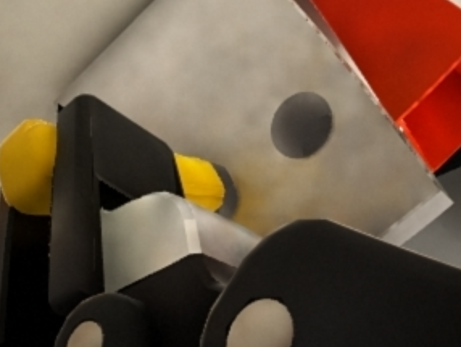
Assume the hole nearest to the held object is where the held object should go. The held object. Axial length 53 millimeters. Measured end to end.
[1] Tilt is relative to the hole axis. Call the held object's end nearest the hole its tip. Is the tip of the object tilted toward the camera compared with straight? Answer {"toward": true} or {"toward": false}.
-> {"toward": false}
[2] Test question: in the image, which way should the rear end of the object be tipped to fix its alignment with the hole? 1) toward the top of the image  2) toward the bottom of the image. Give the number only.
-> 1
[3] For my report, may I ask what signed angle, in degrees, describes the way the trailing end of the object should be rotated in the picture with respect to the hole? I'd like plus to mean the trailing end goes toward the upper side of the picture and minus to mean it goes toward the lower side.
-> +5°
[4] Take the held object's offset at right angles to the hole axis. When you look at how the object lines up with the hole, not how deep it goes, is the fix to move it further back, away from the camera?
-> No
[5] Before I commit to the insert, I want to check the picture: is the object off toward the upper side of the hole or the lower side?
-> It's off toward the upper side in the picture.
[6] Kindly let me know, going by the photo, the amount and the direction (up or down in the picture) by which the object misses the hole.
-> Up, 1.3 mm
